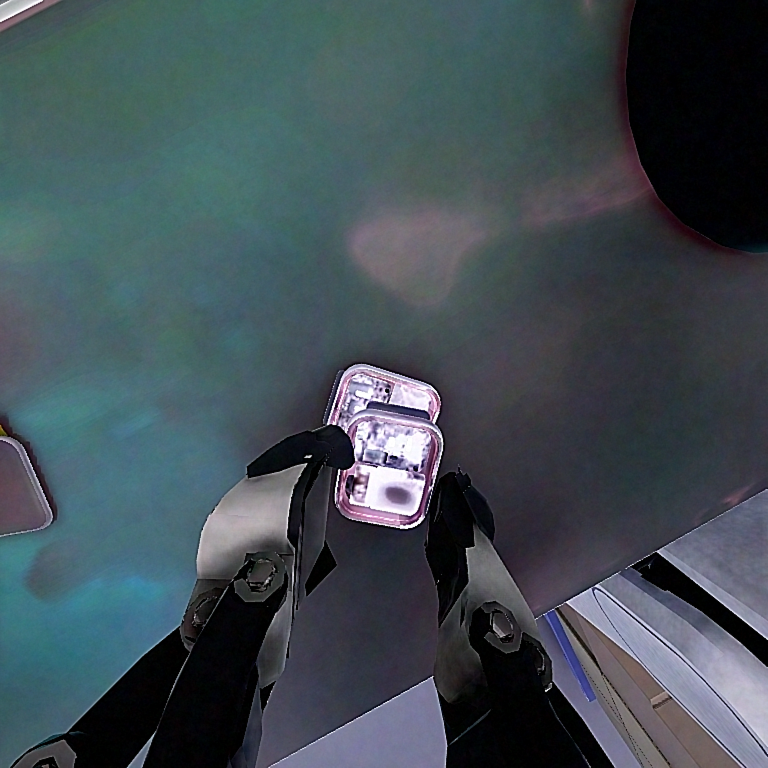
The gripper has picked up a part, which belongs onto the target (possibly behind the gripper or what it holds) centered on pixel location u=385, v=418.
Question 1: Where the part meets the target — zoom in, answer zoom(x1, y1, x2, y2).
zoom(290, 280, 590, 580)
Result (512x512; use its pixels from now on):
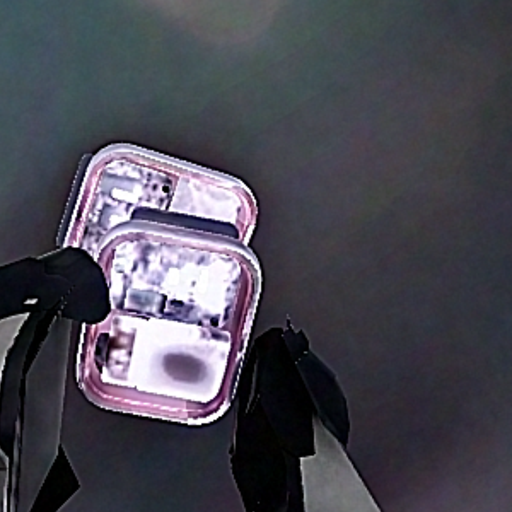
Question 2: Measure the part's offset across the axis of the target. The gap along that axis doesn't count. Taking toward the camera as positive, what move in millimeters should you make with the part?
16.2 mm
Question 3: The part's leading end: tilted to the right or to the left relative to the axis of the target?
right
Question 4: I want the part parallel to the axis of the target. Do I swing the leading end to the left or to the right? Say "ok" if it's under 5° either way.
left
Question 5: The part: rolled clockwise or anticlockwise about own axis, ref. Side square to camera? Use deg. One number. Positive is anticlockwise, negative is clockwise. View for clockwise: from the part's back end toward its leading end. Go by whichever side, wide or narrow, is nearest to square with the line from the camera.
-10.3
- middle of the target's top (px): [162, 237]
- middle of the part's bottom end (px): [166, 306]
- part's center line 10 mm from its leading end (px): [166, 327]
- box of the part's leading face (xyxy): [85, 199, 254, 403]
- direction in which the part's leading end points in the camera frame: [0.02, -0.21, 0.98]
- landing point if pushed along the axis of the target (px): [164, 299]
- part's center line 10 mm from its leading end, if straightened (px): [172, 326]
